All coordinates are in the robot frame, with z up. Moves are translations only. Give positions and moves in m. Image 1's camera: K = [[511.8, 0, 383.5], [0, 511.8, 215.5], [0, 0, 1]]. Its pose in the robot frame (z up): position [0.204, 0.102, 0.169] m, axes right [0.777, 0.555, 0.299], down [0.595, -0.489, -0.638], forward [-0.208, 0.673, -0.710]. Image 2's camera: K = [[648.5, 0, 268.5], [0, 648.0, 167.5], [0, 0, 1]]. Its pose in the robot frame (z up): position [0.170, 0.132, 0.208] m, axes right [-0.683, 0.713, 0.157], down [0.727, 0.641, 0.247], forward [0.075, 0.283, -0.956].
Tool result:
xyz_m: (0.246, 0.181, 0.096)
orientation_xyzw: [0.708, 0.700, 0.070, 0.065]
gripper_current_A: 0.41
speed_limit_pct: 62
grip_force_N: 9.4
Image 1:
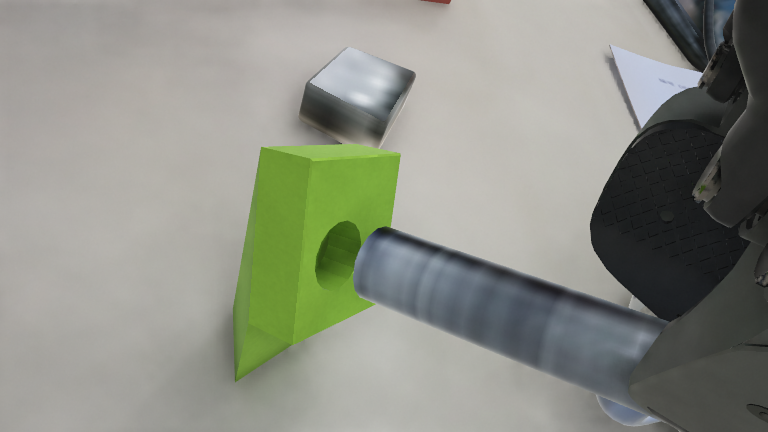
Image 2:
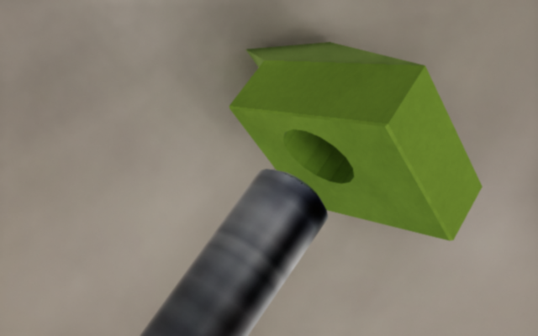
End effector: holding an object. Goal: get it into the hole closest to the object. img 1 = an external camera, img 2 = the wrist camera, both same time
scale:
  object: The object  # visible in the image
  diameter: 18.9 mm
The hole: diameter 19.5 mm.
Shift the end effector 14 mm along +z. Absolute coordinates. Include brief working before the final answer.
Now at (0.246, 0.181, 0.096)
Move by (0.000, 0.000, 0.014)
x: 0.246 + 0.000 = 0.246
y: 0.181 + 0.000 = 0.181
z: 0.096 + 0.014 = 0.110
Answer: (0.246, 0.181, 0.110)

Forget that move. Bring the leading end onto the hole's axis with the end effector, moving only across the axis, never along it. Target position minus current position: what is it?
(0.001, 0.001, -0.003)
